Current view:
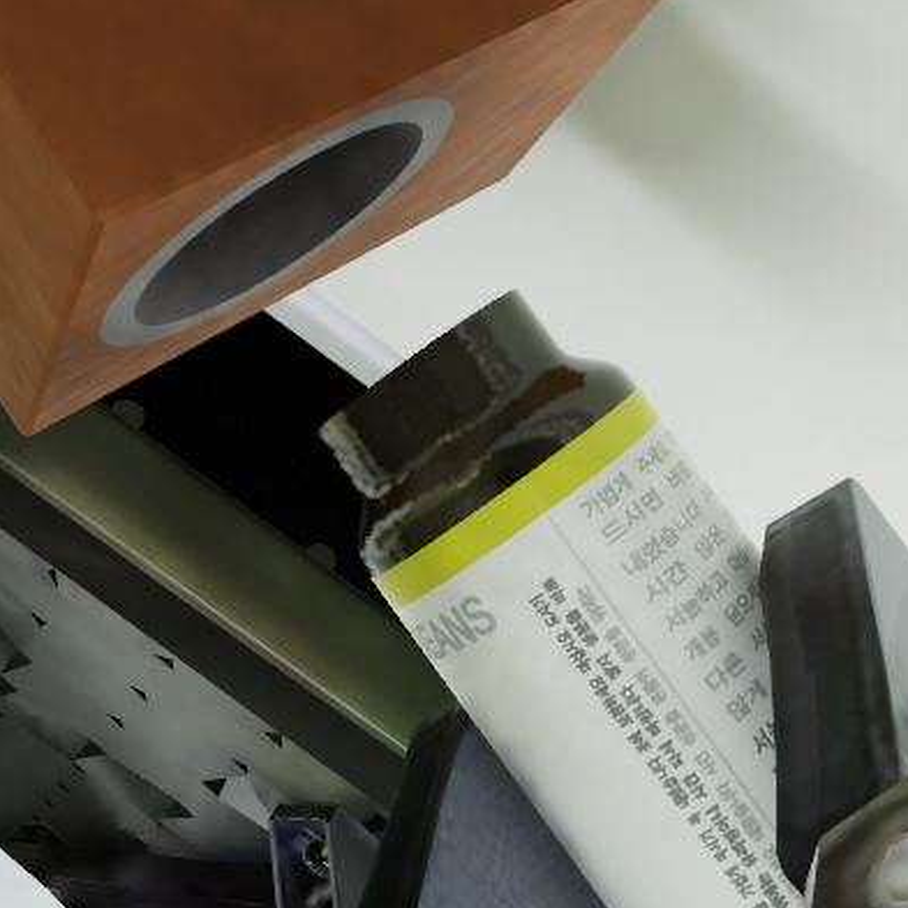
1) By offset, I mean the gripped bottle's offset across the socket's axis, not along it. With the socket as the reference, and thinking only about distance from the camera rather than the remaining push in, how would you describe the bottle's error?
Closer to the camera than the target
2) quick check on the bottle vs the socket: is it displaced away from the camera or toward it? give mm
toward the camera, 2.8 mm
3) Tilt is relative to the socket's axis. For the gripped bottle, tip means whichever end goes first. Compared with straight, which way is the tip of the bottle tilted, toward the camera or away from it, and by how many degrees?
Toward the camera, 2°
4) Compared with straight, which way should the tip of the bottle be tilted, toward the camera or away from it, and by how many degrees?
Away from the camera, 2°
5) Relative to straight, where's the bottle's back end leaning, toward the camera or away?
It's leaning away from the camera.
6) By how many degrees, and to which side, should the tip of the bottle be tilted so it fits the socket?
2° to the right
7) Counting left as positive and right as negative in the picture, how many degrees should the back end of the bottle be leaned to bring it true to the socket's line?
2°
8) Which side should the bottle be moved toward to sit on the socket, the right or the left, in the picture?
left
